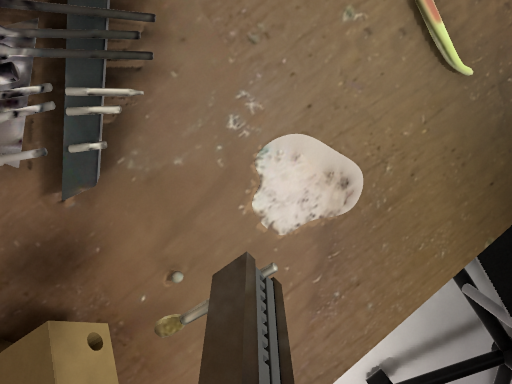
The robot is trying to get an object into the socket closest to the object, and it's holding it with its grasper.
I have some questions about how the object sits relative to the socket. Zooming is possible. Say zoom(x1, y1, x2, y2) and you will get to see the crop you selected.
zoom(30, 184, 230, 384)
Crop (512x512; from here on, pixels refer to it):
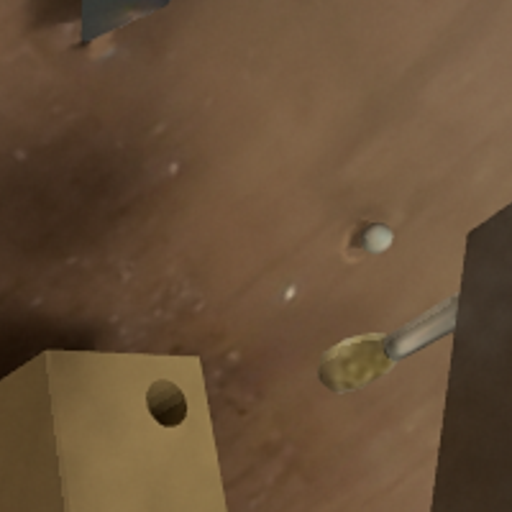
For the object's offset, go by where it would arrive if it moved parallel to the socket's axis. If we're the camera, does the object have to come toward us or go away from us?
away from us
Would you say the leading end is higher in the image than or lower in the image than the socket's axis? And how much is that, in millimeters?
7.5 mm lower
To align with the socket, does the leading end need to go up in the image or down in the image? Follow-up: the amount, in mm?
7.5 mm up
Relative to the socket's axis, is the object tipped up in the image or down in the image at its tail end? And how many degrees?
0°
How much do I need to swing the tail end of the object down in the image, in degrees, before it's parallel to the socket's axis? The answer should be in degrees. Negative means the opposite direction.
0
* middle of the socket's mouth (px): (166,403)
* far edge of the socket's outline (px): (183,393)
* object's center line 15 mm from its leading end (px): (417,325)
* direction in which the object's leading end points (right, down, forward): [-0.76, 0.51, 0.41]
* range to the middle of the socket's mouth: 19.8 cm
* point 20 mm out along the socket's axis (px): (266,342)
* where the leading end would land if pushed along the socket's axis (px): (147,481)
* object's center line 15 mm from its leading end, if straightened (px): (417,326)
